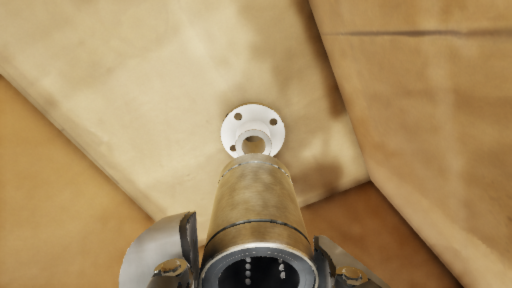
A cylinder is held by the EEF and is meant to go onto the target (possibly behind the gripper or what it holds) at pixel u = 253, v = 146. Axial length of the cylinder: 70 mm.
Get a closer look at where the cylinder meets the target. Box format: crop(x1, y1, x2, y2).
crop(130, 38, 380, 288)
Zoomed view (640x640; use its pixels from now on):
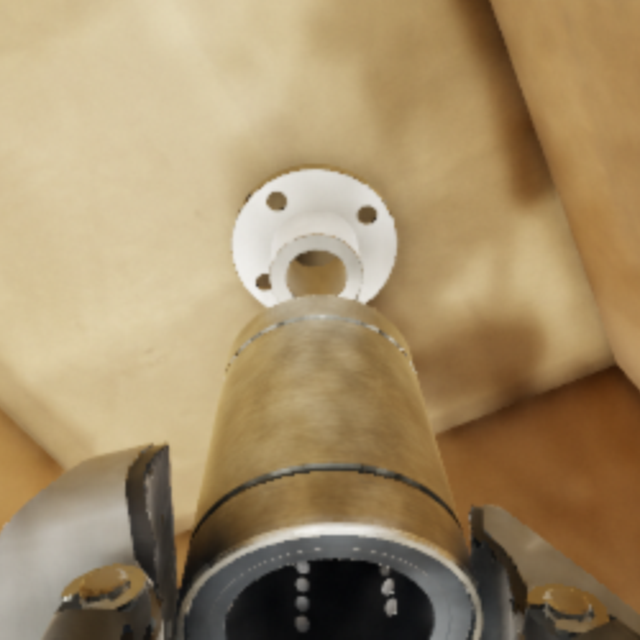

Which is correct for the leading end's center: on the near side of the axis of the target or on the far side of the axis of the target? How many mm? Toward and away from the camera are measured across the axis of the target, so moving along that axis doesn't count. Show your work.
Leading end at [319, 374], target at [316, 277]
Gap along the axis ≈ 23.8 mm
Pushed straight on, it lands at [316, 328]
Its miss has a component of 50.3 px to the far side
Scale that way ≈ 2.82 px/mm
Offset = 50.3 / 2.82 = 17.8 mm
=> Far side, 17.8 mm

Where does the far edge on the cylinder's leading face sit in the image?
[322, 444]

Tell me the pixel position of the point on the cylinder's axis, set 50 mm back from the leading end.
[326, 530]

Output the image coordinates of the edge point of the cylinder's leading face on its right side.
[411, 370]

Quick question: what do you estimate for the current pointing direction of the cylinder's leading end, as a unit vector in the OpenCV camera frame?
[-0.03, -0.45, 0.89]

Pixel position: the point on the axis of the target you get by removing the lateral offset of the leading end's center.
[318, 319]
